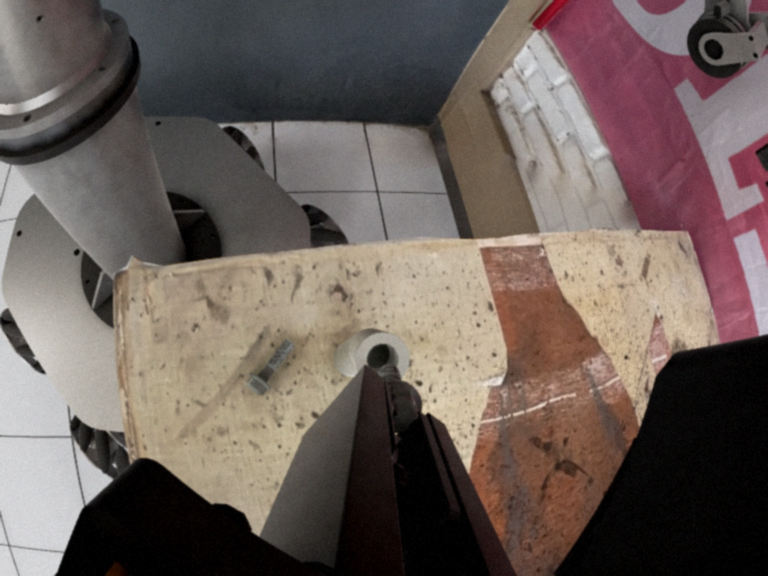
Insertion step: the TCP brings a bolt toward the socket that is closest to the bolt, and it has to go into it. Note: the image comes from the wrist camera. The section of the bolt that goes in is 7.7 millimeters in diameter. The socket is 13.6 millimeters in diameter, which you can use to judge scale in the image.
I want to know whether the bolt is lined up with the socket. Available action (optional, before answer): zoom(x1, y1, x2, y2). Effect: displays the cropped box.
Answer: zoom(330, 310, 430, 410)
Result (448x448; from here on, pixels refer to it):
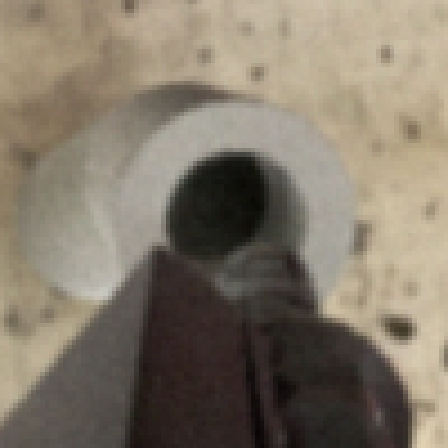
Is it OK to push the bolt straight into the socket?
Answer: No. Tilt the bolt's rear end 6° right and 8° up in the image, pivoting on its leading end. Shift the bolt 2.4 mm up in the image. Then push it straight in.
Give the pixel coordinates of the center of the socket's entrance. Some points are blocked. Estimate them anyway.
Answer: [236, 221]
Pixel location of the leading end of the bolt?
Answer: [263, 288]
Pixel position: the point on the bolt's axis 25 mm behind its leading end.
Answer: [284, 399]
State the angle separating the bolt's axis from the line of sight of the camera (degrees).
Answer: 18°
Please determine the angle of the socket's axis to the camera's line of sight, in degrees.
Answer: 11°
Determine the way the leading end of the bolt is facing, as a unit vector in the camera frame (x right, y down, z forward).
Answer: [-0.04, -0.07, 1.00]
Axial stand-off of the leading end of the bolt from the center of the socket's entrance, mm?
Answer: Hard to tell when looking along the axis: about 13 to 30 mm. A look from the side would help.
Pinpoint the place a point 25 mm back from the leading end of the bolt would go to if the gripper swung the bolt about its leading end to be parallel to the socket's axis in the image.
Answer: [326, 346]
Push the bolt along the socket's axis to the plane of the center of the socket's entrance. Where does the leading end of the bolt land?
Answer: [219, 247]
